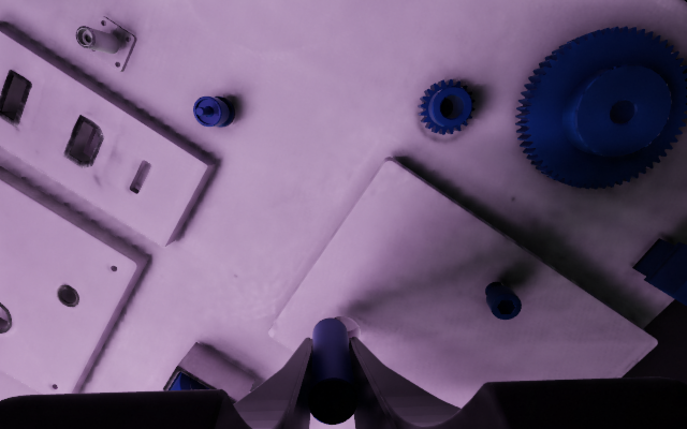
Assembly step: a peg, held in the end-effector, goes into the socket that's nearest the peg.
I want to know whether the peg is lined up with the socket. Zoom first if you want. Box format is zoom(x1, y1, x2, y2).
zoom(190, 219, 400, 429)
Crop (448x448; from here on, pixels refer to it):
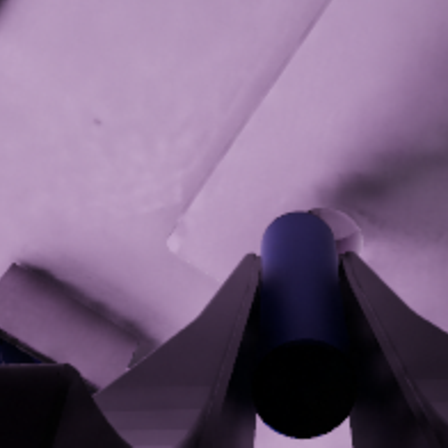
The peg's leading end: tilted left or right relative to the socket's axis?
Left
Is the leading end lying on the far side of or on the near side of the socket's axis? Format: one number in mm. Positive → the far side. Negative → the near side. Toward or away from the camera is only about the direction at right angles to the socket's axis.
-7.6
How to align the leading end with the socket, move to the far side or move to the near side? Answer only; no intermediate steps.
Far side
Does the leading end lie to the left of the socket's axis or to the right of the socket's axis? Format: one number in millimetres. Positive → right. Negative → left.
-5.6
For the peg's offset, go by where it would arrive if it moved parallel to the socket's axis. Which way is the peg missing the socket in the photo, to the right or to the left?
It's missing it to the left.
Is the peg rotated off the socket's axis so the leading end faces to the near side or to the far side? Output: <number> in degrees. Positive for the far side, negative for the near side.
11
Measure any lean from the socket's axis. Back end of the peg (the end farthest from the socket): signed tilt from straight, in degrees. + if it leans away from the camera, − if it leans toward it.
-11°
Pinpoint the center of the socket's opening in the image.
[325, 241]
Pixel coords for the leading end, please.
[298, 246]
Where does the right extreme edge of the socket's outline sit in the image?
[361, 248]
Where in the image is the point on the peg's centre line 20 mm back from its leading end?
[300, 293]
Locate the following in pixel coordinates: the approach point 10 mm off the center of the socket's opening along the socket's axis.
[320, 267]
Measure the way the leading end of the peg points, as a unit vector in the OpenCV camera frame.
[-0.06, -0.10, 0.99]
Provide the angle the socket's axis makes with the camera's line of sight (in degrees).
33
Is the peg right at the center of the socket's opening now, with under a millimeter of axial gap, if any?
No
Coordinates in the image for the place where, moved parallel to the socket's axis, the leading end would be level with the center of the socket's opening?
[306, 207]
